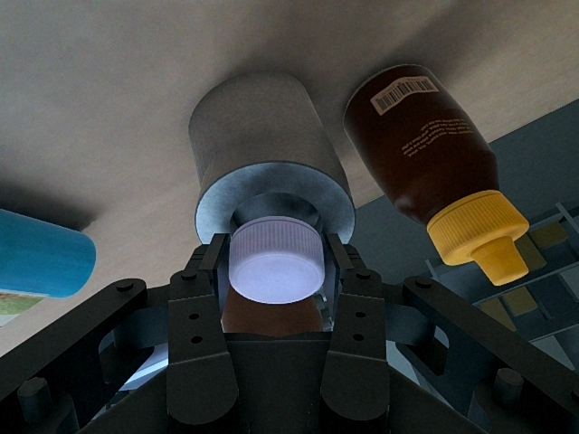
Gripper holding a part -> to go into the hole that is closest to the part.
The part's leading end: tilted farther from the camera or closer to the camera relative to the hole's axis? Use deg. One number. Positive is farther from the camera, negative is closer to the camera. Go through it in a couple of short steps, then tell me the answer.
Leading end at [276, 245]
10 mm back along its center line: [276, 263]
If it were straight, that would be at [276, 262]
The difference has a component of 1.1 px farther from the camera
At about 1.5 px/mm, that's 1.1 / 1.5 = 0.7 mm
Its rear end leans asin(0.7 / 10) = 4° that way, so its leading end points closer to the camera
=> -4
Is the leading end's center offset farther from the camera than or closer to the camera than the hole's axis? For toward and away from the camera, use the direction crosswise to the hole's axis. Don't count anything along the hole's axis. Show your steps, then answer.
Leading end at [276, 245], hole at [276, 228]
Gap along the axis ≈ 6.3 mm
Pushed straight in, it lands at [276, 235]
Its miss has a component of 7.0 px farther from the camera
Scale that way ≈ 1.53 px/mm
Offset = 7.0 / 1.53 = 4.6 mm
=> Farther
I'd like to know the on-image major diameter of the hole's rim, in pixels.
93 px
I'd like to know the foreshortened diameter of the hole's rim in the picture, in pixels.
67 px
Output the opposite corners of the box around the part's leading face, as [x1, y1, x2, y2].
[230, 214, 321, 271]
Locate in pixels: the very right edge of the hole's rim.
[322, 227]
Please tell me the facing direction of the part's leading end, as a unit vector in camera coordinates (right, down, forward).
[-0.03, -0.73, 0.69]
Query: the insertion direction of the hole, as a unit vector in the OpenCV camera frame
[-0.04, -0.67, 0.74]
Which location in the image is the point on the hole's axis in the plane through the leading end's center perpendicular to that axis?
[276, 238]
